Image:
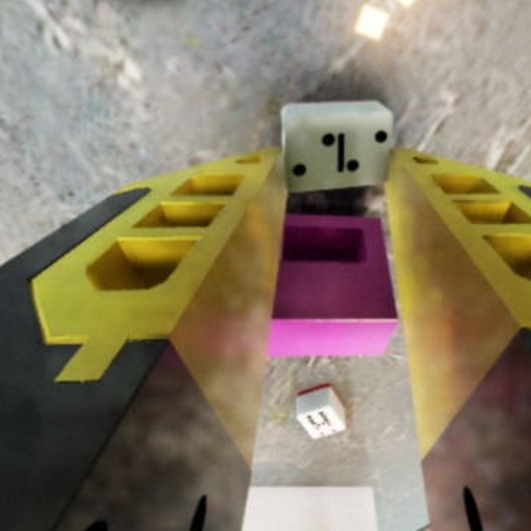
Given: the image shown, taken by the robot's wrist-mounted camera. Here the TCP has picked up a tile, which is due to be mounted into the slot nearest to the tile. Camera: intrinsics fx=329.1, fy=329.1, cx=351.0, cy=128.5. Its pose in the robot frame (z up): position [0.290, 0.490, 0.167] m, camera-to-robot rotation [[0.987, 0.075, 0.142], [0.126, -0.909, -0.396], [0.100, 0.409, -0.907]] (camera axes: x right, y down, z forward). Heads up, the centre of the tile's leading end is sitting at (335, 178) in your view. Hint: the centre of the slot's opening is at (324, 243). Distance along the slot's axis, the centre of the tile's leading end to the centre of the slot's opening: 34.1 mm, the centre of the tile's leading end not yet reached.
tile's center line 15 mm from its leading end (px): (336, 130)
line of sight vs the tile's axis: 63°
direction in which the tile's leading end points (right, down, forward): [-0.03, 0.95, 0.32]
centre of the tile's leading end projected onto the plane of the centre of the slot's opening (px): (324, 247)
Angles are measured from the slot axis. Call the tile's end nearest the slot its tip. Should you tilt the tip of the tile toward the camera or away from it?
away
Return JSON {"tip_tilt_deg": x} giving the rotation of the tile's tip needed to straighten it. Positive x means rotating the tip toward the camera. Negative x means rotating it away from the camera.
{"tip_tilt_deg": -17}
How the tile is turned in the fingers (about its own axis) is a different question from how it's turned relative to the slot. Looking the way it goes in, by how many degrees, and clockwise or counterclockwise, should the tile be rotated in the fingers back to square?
It should be rotated 11° clockwise back to square.
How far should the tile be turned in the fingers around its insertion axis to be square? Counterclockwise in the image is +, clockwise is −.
-11°
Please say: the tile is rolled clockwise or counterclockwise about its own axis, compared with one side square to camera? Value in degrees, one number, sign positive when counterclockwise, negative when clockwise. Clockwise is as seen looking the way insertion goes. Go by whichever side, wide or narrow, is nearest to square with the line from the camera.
12
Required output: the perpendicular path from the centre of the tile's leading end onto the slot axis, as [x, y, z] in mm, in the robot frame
[-0.1, 0.4, -1.8]
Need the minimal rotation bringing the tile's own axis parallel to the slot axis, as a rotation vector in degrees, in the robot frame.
[18, 1, -5]
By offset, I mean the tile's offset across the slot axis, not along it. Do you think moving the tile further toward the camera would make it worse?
Yes
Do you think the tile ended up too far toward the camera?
Yes
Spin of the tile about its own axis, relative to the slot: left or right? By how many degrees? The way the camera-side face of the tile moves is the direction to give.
8° right
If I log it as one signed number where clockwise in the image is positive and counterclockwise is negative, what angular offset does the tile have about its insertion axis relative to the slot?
-8°
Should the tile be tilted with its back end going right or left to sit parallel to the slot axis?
right
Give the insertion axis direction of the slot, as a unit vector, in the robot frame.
[0.00, -0.98, -0.21]
